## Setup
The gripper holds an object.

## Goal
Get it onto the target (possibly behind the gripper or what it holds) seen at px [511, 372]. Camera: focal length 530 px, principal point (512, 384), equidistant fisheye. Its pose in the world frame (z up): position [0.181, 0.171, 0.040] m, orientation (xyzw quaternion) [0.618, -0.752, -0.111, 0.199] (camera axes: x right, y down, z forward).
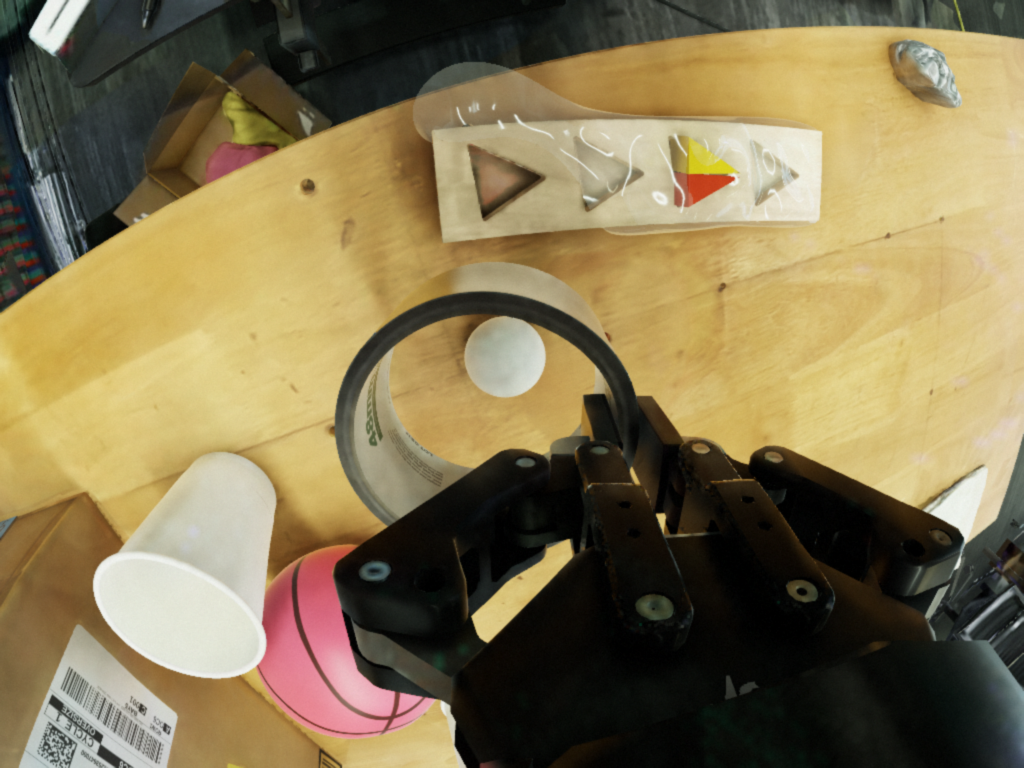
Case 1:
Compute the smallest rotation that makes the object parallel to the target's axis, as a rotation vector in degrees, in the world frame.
[10, -4, 0]

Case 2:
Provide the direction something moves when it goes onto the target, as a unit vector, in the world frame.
[0.00, 0.00, -1.00]

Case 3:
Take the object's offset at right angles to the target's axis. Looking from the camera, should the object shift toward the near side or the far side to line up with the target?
Far side

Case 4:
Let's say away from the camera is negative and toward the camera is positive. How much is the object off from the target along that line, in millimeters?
+19.1 mm

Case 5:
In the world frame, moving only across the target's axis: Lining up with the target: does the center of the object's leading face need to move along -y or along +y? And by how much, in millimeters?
12.2 mm -y

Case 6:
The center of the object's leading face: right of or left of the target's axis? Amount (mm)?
9.5 mm left

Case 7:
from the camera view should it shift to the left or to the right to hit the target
to the right

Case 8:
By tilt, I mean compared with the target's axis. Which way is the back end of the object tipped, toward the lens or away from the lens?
Toward the lens

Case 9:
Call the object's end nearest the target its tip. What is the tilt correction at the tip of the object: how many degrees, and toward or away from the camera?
5° toward the camera

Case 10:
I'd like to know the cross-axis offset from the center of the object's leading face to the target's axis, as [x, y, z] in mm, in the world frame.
[-17.4, -12.2, 0.0]

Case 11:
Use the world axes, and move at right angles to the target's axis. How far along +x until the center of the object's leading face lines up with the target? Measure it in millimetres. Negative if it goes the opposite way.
-17.4

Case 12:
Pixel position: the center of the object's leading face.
(489, 379)

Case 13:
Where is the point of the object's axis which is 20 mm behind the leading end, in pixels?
(486, 401)

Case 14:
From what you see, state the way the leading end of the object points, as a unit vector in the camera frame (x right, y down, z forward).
[0.02, -0.38, 0.92]

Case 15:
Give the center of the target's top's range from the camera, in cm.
24.3 cm

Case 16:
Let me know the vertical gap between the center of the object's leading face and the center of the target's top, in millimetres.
40.1

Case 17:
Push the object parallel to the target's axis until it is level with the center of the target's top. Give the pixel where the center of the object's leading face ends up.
(478, 343)

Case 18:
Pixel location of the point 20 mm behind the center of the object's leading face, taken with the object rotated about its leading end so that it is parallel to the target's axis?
(496, 403)

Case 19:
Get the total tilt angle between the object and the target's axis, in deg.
11
